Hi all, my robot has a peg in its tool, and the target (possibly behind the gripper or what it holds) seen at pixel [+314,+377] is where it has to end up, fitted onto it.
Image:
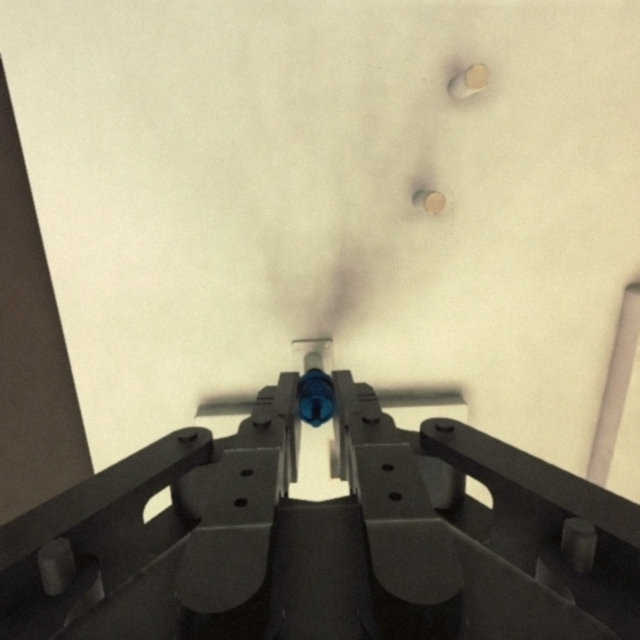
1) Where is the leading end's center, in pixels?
(316, 385)
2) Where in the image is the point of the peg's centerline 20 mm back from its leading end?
(316, 420)
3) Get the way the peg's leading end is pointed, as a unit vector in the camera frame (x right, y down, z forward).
[-0.02, -0.46, 0.89]
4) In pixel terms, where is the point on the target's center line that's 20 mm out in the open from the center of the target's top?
(316, 403)
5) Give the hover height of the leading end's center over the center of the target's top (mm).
3 mm
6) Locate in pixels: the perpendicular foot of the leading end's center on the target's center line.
(315, 380)
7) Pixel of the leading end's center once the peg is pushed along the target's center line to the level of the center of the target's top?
(315, 381)
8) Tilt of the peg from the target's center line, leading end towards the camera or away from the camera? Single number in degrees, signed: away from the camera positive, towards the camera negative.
-8.6
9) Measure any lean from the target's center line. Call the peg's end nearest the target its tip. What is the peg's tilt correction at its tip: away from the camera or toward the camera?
The tip needs 8.6° away from the camera.
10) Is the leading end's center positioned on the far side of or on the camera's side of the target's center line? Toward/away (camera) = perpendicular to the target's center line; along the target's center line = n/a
Far side
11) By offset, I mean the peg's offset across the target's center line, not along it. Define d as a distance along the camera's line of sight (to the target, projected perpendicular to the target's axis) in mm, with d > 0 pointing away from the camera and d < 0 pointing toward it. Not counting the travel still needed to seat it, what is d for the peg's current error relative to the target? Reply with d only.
2
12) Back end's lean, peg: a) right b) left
b
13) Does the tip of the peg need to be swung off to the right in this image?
No.
